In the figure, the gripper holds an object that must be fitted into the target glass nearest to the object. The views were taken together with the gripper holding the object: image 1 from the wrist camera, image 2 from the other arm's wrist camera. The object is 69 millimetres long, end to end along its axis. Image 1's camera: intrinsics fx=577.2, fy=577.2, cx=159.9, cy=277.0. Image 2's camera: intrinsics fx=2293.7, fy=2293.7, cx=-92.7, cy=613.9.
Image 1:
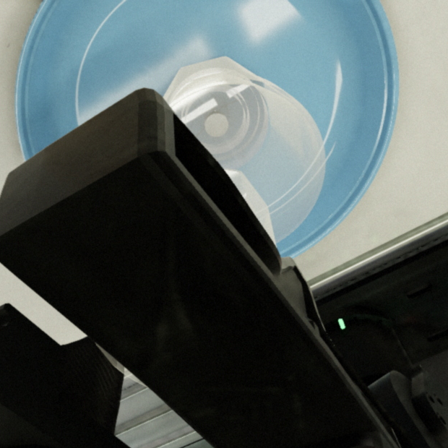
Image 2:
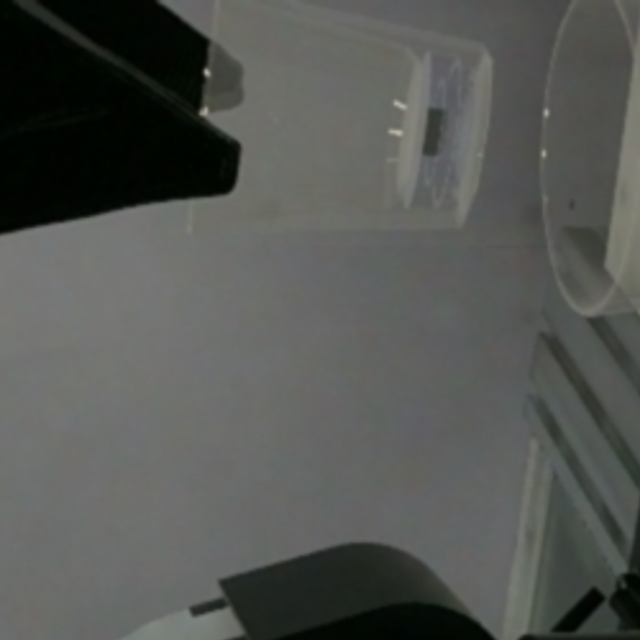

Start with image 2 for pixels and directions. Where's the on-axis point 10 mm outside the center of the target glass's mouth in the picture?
(548, 152)
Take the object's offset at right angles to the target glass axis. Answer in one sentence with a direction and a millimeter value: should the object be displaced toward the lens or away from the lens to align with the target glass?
It should be displaced 10.9 mm toward the lens.
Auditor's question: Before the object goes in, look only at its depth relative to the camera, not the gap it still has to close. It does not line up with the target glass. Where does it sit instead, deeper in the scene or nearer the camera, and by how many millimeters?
Deeper in the scene, 10.9 mm
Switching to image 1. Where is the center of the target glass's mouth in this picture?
(229, 176)
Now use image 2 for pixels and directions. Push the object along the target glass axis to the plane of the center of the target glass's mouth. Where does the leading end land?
(575, 132)
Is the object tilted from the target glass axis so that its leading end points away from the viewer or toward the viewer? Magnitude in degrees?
Toward, 6.8°
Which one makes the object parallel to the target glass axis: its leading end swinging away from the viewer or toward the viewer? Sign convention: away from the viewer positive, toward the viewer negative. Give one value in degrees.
+6.8
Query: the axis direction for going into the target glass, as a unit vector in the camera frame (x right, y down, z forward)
[1.00, -0.03, 0.00]
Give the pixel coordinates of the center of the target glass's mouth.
(588, 151)
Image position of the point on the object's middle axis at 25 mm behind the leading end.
(375, 126)
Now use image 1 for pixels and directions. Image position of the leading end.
(208, 216)
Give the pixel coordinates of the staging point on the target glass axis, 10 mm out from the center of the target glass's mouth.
(231, 186)
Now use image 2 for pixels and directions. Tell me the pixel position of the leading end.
(474, 136)
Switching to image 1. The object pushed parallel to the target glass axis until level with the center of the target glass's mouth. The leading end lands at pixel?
(204, 189)
